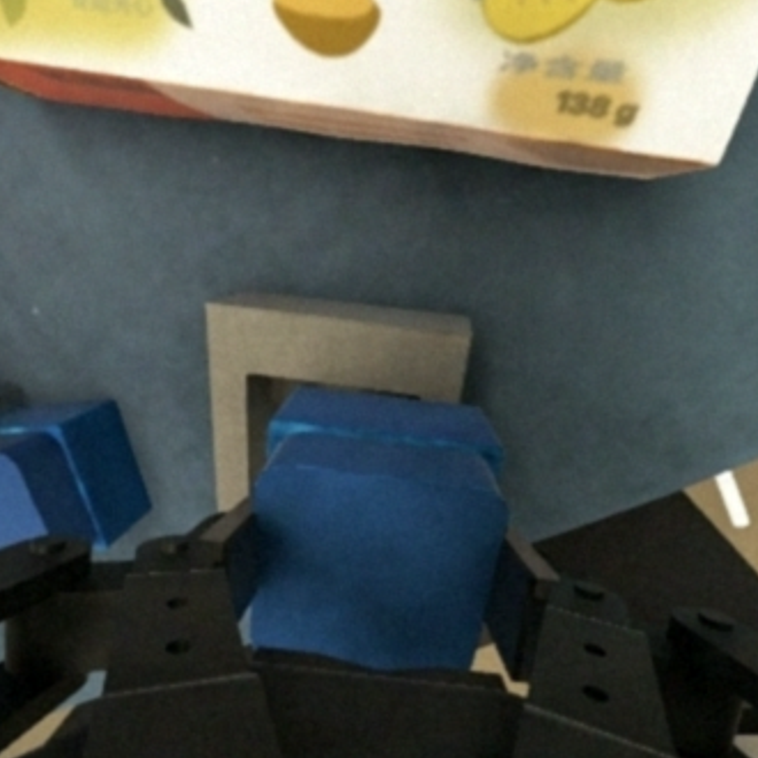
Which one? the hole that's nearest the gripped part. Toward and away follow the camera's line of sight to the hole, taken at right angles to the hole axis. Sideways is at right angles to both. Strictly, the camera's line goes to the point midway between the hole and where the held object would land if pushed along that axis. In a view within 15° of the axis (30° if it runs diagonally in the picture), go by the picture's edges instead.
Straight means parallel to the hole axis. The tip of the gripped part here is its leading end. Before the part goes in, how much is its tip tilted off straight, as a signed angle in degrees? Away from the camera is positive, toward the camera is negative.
+5°
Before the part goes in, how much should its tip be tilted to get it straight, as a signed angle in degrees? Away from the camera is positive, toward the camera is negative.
-5°
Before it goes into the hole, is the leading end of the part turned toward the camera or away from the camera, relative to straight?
away
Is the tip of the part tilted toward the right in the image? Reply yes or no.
no
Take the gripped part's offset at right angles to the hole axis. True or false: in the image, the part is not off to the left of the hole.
True
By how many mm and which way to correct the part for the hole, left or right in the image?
19.9 mm left
